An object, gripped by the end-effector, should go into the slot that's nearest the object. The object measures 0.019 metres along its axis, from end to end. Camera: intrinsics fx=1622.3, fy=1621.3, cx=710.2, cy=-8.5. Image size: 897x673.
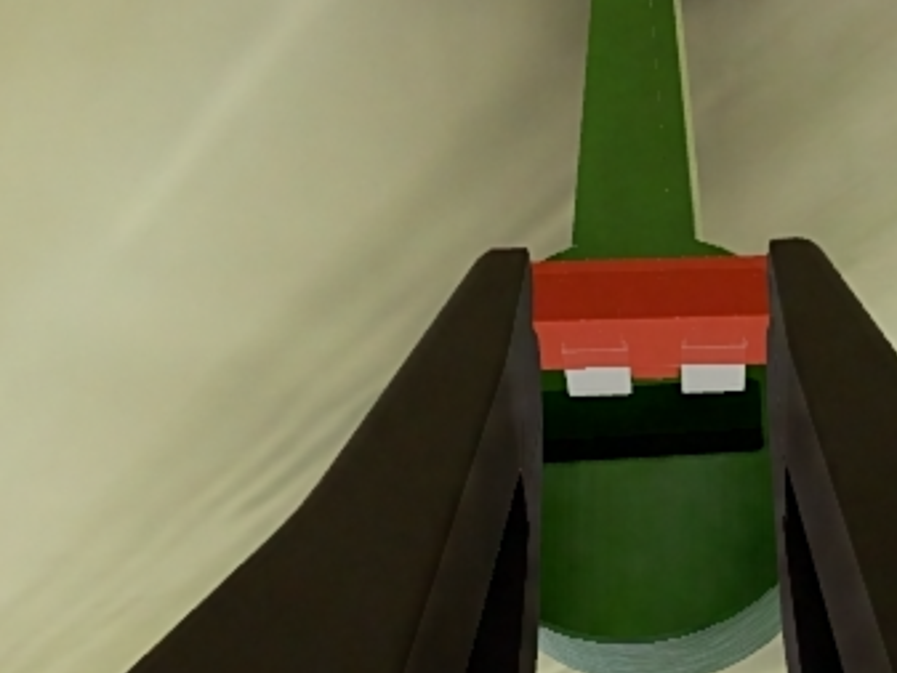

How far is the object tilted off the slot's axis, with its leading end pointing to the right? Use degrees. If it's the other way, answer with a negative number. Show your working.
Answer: Leading end at (656, 389)
10 mm back along its center line: (653, 340)
If it were straight, that would be at (642, 341)
The difference has a component of 11.1 px to the right
At about 13.83 px/mm, that's 11.1 / 13.83 = 0.8 mm
Its tail end leans asin(0.8 / 10) = 5° that way, so its leading end points to the left
So: -5
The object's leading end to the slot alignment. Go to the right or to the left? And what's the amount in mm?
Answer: left, 2.4 mm
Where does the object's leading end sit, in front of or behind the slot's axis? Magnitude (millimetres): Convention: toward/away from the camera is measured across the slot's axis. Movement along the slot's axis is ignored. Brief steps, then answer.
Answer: Leading end at (656, 389), slot at (634, 421)
Gap along the axis ≈ 1.1 mm
Pushed straight in, it lands at (658, 394)
Its miss has a component of 17.1 px away from the viewer
Scale that way ≈ 12.3 px/mm
Offset = 17.1 / 12.3 = 1.4 mm
So: behind, 1.4 mm
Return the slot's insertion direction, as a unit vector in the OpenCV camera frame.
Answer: [0.08, 0.56, 0.83]
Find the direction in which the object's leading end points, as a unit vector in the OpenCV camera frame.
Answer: [-0.01, 0.56, 0.83]
